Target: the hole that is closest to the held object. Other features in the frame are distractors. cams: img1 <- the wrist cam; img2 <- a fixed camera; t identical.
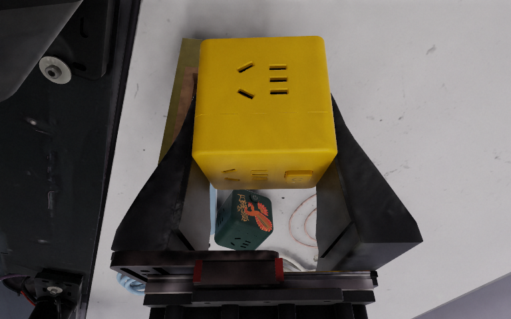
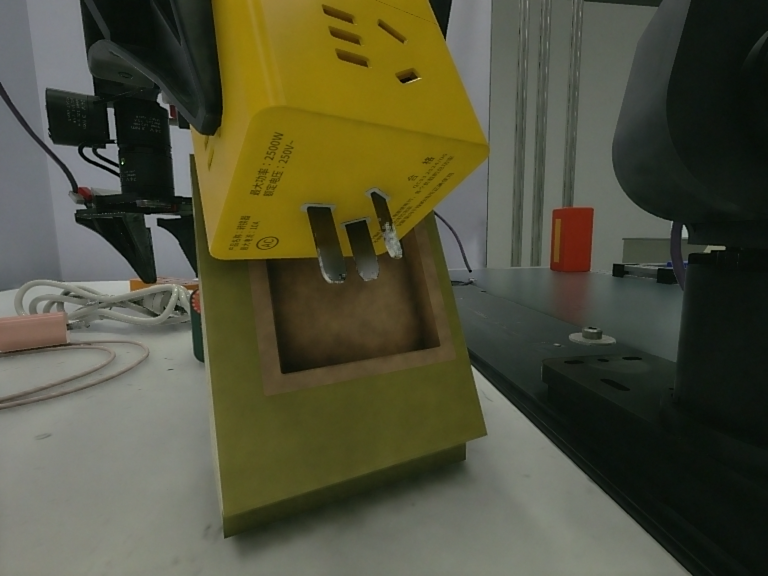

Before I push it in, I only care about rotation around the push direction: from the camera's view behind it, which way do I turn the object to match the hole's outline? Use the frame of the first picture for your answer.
Clockwise
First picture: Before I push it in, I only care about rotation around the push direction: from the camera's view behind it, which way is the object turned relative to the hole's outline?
Counterclockwise
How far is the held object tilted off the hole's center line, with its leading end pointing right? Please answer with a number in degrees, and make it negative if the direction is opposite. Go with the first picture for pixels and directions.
+7
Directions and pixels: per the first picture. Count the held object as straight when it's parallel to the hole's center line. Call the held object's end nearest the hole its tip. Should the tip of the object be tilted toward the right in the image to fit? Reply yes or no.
no
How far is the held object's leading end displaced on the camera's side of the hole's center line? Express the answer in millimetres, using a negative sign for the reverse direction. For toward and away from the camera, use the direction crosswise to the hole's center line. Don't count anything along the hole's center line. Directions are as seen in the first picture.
+31.6
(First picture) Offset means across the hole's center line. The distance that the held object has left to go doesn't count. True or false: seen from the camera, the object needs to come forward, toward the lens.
False
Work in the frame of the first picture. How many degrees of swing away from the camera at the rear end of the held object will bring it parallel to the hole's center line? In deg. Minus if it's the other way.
+6
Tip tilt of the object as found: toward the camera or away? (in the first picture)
As found, the tip is tilted 6° away from the camera.
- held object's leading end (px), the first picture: [263, 144]
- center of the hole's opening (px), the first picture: [231, 109]
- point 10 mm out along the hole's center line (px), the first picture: [232, 100]
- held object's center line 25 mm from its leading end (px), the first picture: [263, 126]
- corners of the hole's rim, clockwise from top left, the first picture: [192, 72], [274, 79], [275, 149], [181, 143]
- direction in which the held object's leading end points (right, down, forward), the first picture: [0.03, 0.35, 0.94]
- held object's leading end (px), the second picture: [288, 182]
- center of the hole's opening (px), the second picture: [353, 278]
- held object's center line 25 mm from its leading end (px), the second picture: [314, 132]
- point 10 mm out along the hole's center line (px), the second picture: [363, 270]
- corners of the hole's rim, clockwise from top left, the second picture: [258, 204], [409, 206], [441, 346], [281, 374]
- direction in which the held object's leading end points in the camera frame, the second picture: [-0.49, 0.38, 0.78]
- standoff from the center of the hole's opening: 10.9 mm
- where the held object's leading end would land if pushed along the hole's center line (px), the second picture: [283, 197]
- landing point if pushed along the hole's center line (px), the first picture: [261, 152]
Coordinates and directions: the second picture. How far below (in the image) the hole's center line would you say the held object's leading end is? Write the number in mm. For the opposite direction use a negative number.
-27.8
